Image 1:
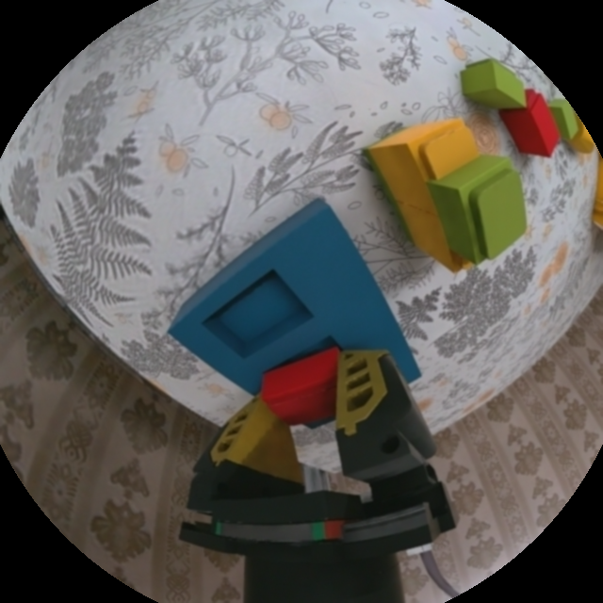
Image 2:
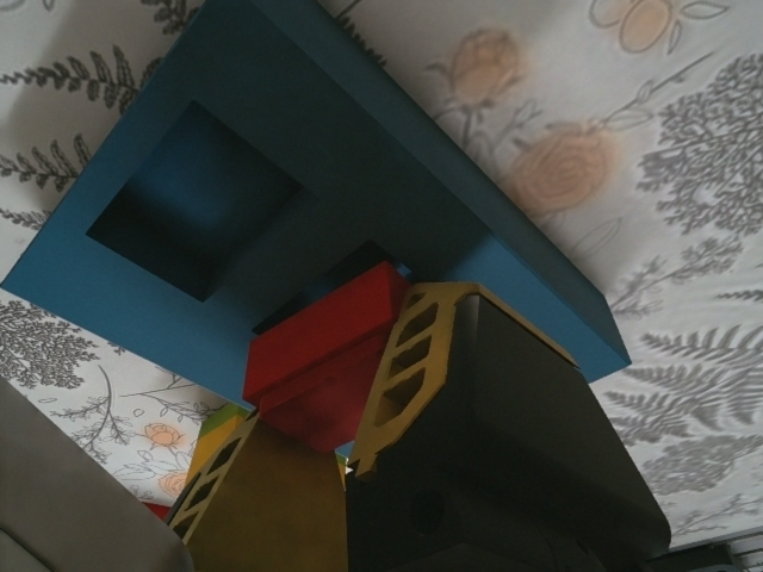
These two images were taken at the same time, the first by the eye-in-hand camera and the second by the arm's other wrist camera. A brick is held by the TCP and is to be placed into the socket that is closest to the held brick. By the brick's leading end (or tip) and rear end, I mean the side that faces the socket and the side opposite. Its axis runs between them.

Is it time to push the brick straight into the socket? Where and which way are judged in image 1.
No. Swing the brick's rear end 4° right, pivoting on its leading end. Turn it 8° counterclockwise, as seen from its rear end. Then guide it straight in.

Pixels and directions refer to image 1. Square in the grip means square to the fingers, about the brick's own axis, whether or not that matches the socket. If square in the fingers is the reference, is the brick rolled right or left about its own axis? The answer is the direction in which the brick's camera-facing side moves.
Right

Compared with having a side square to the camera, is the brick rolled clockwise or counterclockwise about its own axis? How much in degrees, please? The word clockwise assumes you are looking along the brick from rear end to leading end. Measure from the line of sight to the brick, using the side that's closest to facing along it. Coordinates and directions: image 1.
23° counterclockwise

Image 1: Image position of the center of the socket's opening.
(310, 369)

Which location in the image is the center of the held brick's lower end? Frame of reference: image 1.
(310, 376)

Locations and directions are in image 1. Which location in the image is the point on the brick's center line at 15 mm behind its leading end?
(311, 396)

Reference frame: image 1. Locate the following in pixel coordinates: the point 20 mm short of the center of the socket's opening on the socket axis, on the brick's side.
(314, 395)

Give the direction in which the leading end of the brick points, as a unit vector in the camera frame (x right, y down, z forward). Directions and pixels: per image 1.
[-0.02, -0.52, 0.85]

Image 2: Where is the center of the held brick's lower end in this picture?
(350, 332)

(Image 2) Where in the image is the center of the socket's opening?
(350, 319)

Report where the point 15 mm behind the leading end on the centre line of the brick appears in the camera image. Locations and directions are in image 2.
(352, 376)

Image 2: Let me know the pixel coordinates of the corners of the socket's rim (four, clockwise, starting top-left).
(250, 330), (369, 238), (456, 306), (336, 380)

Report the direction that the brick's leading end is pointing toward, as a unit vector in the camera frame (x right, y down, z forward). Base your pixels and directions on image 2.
[-0.07, -0.70, 0.71]

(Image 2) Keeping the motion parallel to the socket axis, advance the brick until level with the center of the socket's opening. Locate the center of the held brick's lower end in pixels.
(351, 318)

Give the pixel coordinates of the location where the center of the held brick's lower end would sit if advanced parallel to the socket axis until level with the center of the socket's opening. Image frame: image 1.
(309, 370)
